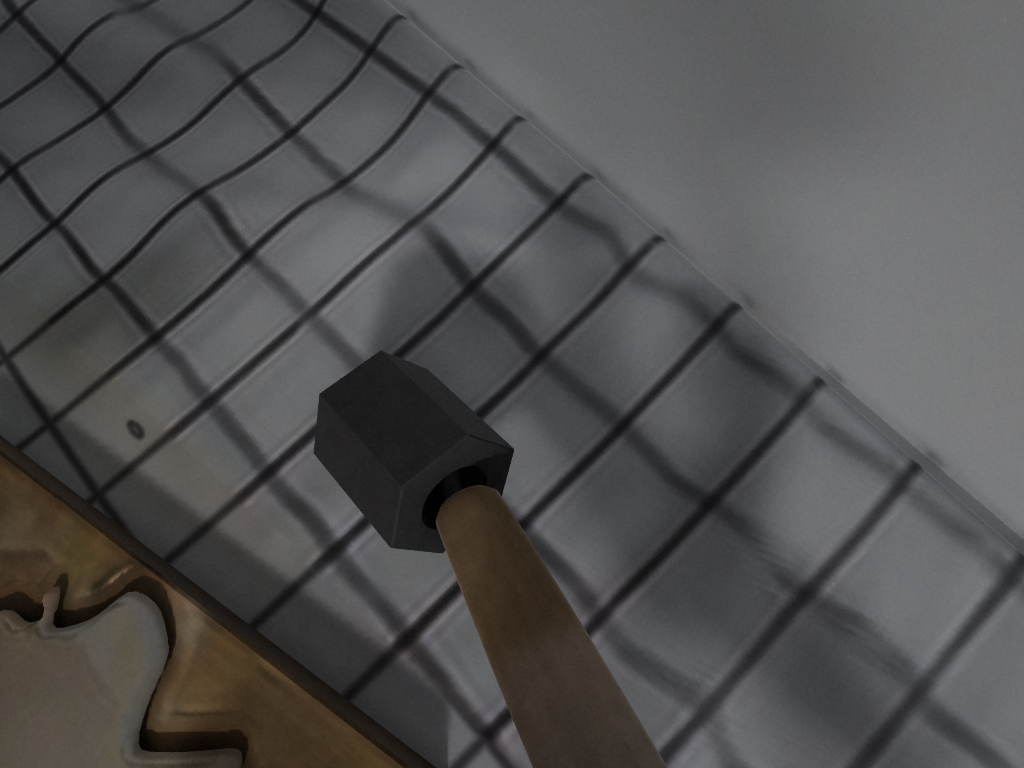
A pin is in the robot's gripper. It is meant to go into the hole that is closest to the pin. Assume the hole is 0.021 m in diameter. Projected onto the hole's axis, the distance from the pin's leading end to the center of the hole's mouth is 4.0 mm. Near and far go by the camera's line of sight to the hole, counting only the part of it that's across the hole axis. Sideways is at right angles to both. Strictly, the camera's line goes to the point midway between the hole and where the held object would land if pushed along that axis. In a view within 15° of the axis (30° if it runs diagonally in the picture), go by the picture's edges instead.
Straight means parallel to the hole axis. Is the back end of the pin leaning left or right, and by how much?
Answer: Left, 15°

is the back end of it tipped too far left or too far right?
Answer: left

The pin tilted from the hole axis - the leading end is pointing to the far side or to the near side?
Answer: Near side

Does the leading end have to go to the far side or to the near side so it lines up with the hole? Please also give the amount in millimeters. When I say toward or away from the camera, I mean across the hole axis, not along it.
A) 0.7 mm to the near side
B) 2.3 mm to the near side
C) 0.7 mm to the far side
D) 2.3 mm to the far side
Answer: D

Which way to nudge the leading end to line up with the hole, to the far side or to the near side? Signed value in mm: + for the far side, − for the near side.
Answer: 2.3

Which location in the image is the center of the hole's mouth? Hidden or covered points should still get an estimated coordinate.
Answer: (455, 498)

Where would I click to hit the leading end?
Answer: (463, 500)

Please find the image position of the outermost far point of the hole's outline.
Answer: (469, 513)

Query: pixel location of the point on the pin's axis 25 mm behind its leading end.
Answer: (504, 582)

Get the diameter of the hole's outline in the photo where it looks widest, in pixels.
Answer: 80

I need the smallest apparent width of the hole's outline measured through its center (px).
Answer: 43

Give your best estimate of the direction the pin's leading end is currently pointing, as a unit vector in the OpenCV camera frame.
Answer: [-0.43, -0.70, 0.57]

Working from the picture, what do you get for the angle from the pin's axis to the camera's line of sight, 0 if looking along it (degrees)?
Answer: 61

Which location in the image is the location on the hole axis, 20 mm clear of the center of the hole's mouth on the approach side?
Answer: (501, 546)

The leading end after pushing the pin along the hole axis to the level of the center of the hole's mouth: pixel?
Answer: (455, 491)

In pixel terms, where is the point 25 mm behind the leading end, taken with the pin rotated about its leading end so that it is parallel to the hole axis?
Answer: (524, 564)
